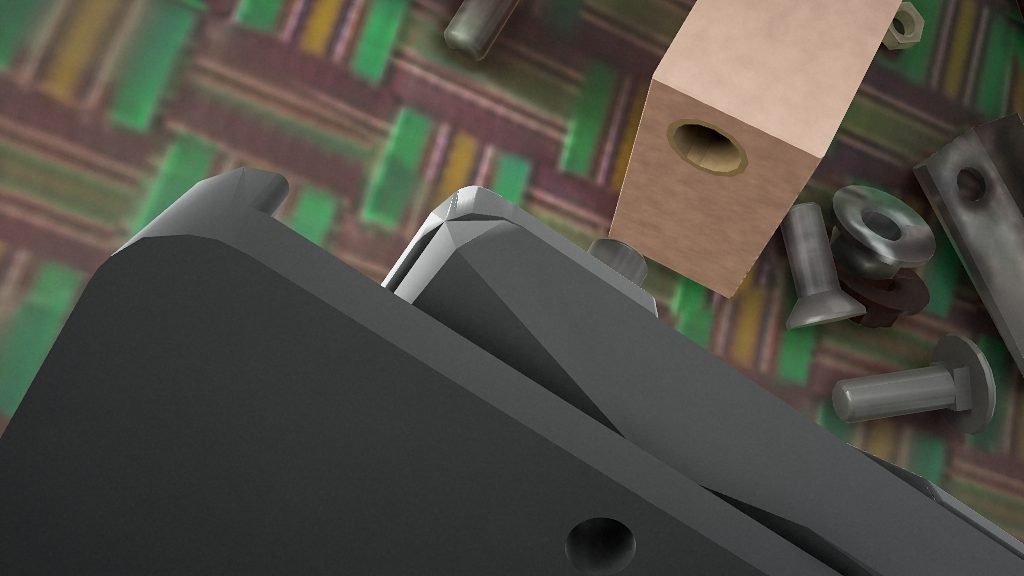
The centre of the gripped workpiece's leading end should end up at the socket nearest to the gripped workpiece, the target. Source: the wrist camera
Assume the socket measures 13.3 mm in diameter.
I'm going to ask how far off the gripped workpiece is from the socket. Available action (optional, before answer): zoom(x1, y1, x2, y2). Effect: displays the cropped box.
zoom(470, 10, 840, 380)
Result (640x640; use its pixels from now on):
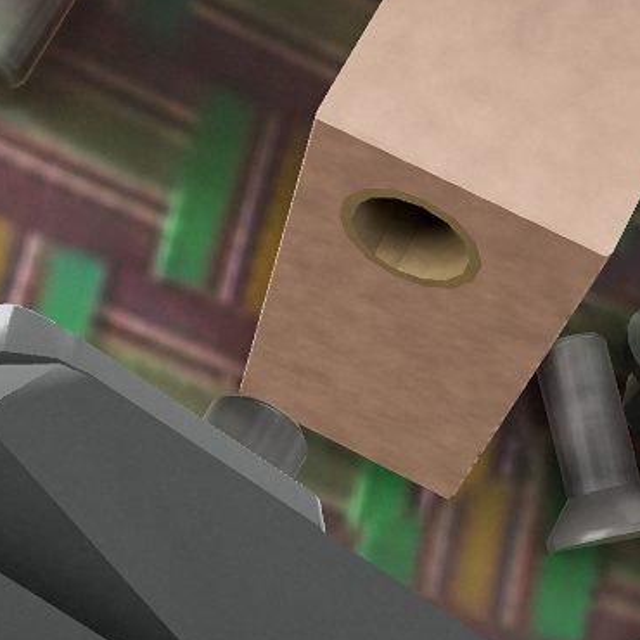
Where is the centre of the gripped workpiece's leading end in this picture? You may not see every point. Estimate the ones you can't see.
(264, 419)
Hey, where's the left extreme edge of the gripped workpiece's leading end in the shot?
(216, 393)
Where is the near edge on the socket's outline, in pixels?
(426, 209)
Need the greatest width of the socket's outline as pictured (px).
126
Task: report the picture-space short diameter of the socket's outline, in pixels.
67
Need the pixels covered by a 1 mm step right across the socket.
9.6
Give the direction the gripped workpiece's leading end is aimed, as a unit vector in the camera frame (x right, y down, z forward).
[0.49, -0.81, 0.32]
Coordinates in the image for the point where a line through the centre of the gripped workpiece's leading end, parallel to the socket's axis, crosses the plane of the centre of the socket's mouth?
(395, 187)
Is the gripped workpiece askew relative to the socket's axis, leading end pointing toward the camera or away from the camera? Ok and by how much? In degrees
1 degree toward
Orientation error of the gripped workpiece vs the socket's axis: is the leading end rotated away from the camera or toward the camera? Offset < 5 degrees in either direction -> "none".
none
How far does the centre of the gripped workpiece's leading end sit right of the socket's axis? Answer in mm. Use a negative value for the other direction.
-4
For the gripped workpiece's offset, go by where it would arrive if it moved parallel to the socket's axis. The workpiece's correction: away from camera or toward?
Away from the camera.
